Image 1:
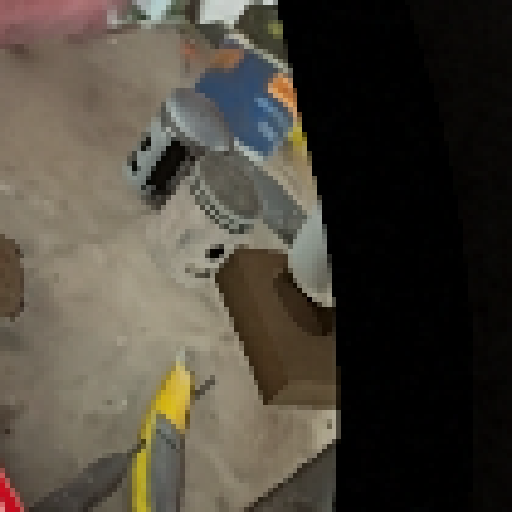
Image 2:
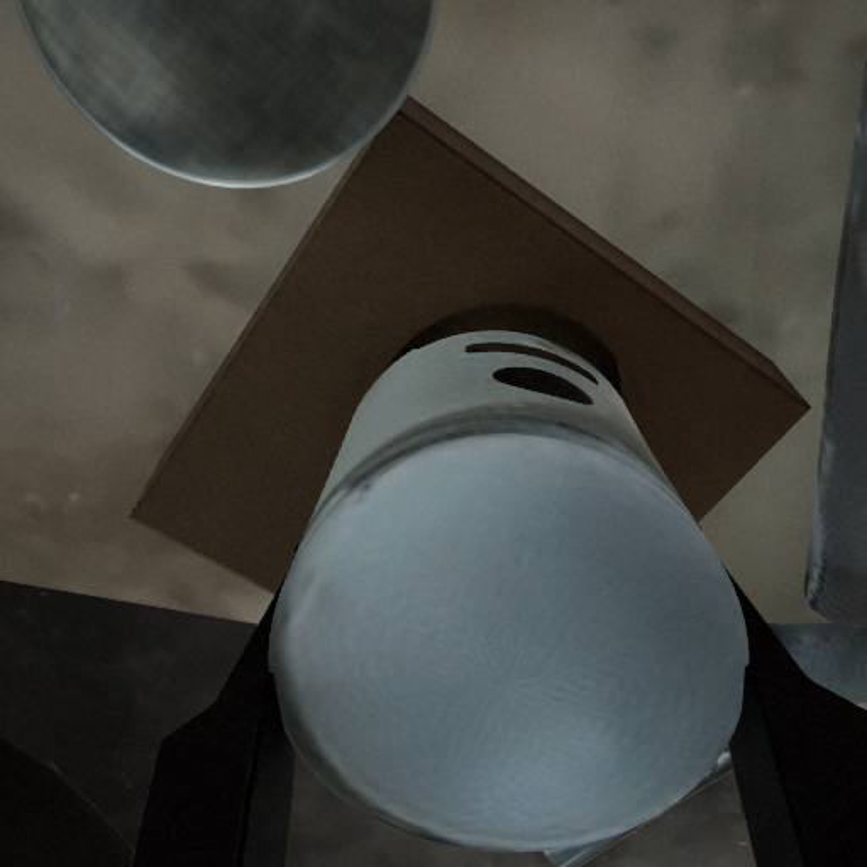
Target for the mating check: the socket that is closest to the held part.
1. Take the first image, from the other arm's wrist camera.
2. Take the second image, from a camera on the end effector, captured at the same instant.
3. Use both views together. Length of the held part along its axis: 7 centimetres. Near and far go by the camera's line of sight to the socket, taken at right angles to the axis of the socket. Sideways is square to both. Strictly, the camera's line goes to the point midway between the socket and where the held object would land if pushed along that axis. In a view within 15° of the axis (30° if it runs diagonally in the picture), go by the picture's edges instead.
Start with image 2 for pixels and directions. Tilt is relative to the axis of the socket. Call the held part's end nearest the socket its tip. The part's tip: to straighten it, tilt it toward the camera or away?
Toward, by 9°.

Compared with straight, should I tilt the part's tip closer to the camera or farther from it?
Closer to the camera.

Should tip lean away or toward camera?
toward

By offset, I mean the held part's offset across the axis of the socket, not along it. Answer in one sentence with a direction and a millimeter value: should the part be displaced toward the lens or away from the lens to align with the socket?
It should be displaced 4.2 mm away from the lens.

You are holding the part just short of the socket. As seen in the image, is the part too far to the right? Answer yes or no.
No

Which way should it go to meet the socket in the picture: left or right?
Right
